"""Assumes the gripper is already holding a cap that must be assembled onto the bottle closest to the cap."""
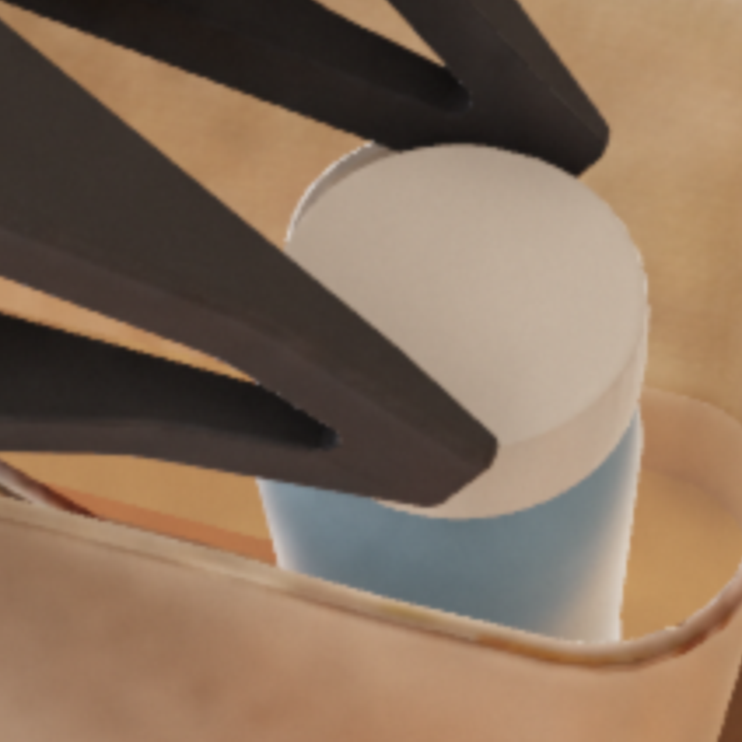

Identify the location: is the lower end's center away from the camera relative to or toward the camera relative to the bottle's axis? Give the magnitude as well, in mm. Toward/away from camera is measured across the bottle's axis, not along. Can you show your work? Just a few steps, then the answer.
Lower end at (461, 362), bottle at (435, 244)
Gap along the axis ≈ 1.0 mm
Pushed straight on, it lands at (461, 367)
Its miss has a component of 124.3 px toward the camera
Scale that way ≈ 7.17 px/mm
Offset = 124.3 / 7.17 = 17.3 mm
Answer: Toward, 17.3 mm
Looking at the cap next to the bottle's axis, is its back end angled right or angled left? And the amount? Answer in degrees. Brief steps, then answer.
Lower end at (461, 362)
10 mm back along its center line: (460, 311)
If it were straight, that would be at (458, 310)
The difference has a component of 1.3 px right
At about 9.18 px/mm, that's 1.3 / 9.18 = 0.1 mm
Its back end leans asin(0.1 / 10) = 1° that way, so its lower end points left
Answer: Right, 1°
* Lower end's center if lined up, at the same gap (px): (435, 239)
